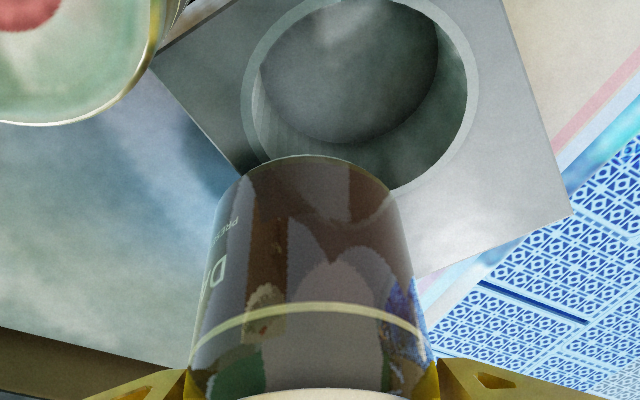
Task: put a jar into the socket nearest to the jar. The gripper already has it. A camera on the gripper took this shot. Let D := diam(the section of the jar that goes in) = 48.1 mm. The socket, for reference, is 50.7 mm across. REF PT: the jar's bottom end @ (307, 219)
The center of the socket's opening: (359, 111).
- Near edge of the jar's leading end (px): (295, 151)
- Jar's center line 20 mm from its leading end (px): (309, 279)
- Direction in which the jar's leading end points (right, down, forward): [-0.04, -0.68, 0.73]
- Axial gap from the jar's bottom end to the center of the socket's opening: 4.4 mm
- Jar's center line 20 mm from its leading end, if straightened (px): (308, 274)
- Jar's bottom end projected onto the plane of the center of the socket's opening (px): (307, 209)
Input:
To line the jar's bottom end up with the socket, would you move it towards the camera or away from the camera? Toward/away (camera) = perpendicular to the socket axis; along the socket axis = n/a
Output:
Towards
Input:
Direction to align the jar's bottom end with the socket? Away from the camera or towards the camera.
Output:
Towards
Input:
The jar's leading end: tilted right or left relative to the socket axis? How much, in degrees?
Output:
0°
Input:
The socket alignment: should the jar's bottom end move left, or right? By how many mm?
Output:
15.9 mm right
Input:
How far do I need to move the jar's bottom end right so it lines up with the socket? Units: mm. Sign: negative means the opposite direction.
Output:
15.9
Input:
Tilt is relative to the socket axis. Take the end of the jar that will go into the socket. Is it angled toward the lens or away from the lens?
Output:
Toward the lens
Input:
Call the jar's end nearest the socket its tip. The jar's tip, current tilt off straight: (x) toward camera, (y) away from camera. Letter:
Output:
x
